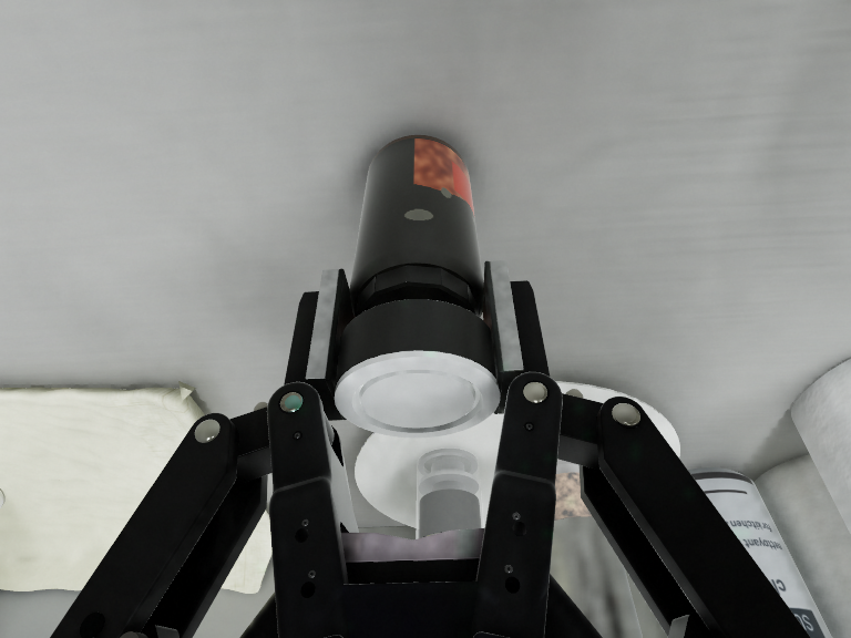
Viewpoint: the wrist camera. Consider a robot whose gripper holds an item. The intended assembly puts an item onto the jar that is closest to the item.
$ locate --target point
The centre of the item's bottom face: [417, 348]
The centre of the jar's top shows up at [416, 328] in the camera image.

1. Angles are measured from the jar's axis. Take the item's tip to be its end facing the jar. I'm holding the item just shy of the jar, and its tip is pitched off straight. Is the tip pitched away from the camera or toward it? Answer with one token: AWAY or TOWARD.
TOWARD

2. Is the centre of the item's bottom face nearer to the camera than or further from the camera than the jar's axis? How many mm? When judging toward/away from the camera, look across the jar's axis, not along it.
1.8 mm nearer

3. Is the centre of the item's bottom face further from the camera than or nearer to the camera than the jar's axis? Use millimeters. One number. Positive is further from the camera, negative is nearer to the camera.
-1.8

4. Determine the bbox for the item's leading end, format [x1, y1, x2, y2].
[339, 298, 493, 387]

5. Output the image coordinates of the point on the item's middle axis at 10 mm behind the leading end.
[417, 380]

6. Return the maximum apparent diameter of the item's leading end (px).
154

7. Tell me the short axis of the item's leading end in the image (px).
88

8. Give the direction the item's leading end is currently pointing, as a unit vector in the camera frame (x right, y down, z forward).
[-0.02, -0.79, 0.62]

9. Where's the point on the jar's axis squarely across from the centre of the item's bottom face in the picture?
[416, 352]

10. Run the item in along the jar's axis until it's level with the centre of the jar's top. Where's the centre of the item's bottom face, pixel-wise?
[417, 324]

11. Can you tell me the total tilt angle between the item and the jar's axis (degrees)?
7
